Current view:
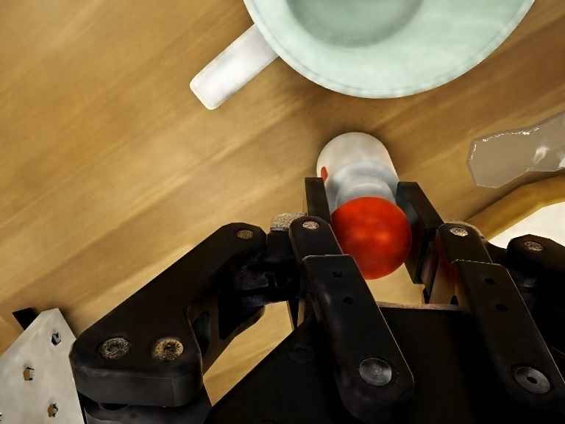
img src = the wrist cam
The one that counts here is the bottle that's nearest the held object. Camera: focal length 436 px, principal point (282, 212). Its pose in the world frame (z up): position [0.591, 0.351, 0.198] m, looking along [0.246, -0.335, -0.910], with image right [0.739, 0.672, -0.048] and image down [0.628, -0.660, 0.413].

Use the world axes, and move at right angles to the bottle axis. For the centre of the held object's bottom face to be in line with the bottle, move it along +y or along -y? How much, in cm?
+y, 0.37 cm
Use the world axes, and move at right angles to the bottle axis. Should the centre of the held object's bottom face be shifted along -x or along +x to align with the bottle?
-x
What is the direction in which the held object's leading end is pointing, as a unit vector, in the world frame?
[-0.06, 0.01, -1.00]
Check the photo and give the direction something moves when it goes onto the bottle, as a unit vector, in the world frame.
[0.00, 0.00, -1.00]
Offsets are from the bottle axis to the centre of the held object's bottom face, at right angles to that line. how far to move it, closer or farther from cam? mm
closer, 2.8 mm
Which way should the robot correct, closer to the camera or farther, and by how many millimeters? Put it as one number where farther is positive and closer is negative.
-2.8 mm
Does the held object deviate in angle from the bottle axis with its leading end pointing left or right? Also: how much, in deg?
left, 1°
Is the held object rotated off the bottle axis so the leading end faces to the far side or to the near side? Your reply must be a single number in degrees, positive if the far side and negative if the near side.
-3
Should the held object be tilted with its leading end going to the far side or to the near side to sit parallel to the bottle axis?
far side
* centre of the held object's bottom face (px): (365, 234)
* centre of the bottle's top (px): (366, 211)
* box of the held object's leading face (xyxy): [322, 195, 409, 270]
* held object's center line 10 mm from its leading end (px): (370, 250)
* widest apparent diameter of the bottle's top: 62 px
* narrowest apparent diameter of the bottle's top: 54 px
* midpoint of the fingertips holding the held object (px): (357, 201)
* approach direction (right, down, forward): [0.05, -0.41, 0.91]
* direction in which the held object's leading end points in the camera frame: [0.01, -0.45, 0.89]
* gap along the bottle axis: 1.18 cm
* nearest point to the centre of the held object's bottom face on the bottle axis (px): (371, 225)
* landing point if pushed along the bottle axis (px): (361, 220)
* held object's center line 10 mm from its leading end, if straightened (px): (369, 248)
